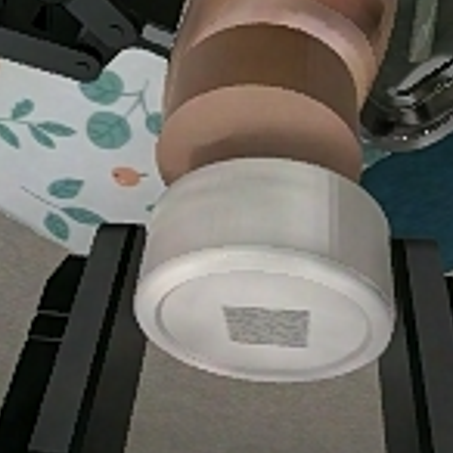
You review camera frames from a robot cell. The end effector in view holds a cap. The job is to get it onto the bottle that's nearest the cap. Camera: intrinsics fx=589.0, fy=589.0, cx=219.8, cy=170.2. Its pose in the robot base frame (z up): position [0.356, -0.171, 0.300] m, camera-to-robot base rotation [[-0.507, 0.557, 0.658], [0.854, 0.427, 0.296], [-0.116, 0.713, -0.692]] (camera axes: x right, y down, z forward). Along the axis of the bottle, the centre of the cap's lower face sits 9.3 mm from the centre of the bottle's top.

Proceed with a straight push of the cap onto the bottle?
No. Move the cap 2.9 mm left and 7.5 mm toward the camera. Then guide it straight on.
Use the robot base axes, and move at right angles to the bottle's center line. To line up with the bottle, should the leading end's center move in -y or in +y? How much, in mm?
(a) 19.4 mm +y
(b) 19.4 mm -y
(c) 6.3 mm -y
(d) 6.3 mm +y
c
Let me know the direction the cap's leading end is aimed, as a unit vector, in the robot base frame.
[-0.03, -0.03, -1.00]
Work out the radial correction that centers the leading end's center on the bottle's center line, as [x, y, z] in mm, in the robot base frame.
[-5.0, -6.3, 0.0]
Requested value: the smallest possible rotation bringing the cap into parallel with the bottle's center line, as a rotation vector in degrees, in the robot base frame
[1, -1, 0]
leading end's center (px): x=267, y=237
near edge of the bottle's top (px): x=263, y=84
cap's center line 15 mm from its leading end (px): x=262, y=313
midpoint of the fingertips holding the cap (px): x=261, y=286
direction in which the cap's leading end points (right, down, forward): [0.11, -0.74, 0.67]
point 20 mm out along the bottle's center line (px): x=247, y=259
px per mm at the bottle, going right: 5.6
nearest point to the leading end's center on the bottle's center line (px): x=253, y=207
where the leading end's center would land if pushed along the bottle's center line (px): x=270, y=197
